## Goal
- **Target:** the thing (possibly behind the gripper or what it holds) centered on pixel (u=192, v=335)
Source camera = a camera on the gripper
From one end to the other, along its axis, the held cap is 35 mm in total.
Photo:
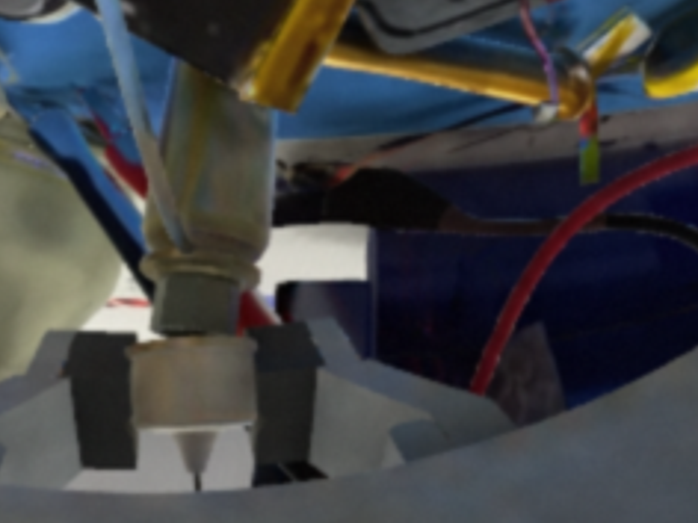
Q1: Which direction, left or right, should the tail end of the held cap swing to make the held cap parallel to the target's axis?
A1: left
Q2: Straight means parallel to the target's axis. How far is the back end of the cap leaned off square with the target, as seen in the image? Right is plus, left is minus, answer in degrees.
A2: 10°
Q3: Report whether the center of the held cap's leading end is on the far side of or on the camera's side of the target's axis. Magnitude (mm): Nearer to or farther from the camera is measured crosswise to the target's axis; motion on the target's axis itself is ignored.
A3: Can't tell exactly from this view: somewhere between 13 mm to the camera's side and 1 mm to the camera's side. I'd look again from closer, or from another side.
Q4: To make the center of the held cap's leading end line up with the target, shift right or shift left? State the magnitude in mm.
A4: 0 mm
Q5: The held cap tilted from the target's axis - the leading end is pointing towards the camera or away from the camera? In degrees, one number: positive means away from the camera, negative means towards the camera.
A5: 1
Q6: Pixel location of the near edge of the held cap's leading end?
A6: (192, 336)
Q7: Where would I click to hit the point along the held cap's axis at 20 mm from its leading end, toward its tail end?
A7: (196, 477)
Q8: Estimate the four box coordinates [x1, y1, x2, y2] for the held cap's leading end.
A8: [124, 335, 256, 358]
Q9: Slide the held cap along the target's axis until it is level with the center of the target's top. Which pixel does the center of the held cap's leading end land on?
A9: (193, 331)
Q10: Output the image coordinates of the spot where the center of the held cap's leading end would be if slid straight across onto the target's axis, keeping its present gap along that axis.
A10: (189, 352)
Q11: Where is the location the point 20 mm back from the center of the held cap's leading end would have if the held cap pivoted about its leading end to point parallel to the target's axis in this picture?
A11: (171, 476)
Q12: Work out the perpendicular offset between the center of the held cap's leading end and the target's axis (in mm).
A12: 4 mm
